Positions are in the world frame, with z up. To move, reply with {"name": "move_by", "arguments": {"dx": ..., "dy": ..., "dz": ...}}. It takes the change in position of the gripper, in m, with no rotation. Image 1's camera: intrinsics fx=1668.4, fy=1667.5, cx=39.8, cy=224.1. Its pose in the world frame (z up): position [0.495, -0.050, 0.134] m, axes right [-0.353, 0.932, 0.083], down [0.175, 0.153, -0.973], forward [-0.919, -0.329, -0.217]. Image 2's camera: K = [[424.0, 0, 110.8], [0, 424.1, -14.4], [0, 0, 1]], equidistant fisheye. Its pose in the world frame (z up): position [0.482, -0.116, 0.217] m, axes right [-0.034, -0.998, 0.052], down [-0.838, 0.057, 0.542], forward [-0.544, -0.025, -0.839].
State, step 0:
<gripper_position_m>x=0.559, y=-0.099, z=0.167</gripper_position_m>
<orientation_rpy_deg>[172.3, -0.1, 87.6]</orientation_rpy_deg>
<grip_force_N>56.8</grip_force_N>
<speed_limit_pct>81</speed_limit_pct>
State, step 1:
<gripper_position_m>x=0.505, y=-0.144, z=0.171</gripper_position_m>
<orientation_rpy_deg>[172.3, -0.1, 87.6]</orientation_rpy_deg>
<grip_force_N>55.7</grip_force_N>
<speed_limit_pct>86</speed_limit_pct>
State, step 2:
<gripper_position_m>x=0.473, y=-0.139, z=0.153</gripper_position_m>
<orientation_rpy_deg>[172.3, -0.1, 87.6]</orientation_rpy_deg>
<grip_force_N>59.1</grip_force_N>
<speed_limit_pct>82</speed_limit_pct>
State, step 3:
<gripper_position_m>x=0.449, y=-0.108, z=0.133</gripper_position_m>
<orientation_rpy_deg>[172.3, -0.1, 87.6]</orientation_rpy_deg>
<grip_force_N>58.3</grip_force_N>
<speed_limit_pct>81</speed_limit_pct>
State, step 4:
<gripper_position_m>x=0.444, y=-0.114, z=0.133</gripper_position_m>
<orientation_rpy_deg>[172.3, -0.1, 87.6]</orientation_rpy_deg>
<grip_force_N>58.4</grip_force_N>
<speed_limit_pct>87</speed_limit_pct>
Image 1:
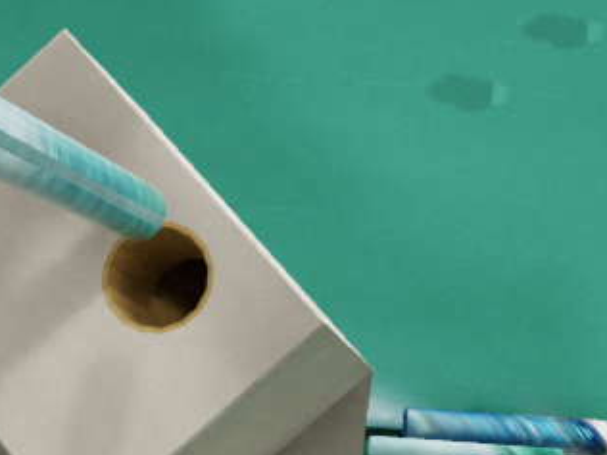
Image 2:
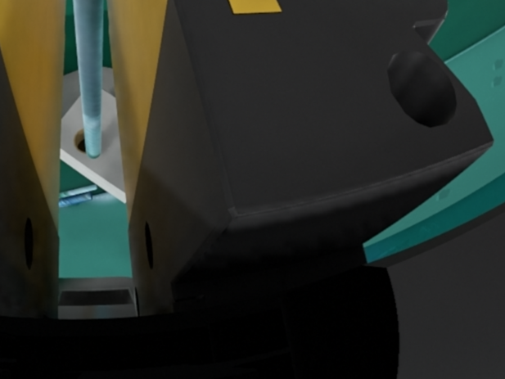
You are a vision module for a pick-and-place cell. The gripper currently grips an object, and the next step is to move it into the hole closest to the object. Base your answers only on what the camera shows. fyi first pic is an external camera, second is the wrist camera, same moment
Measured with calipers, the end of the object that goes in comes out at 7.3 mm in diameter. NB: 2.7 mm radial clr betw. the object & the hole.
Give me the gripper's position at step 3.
x=0.449, y=-0.108, z=0.133
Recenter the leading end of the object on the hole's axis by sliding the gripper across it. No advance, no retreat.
{"name": "move_by", "arguments": {"dx": 0.003, "dy": 0.003, "dz": -0.007}}
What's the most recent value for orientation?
[172.3, -0.1, 87.6]
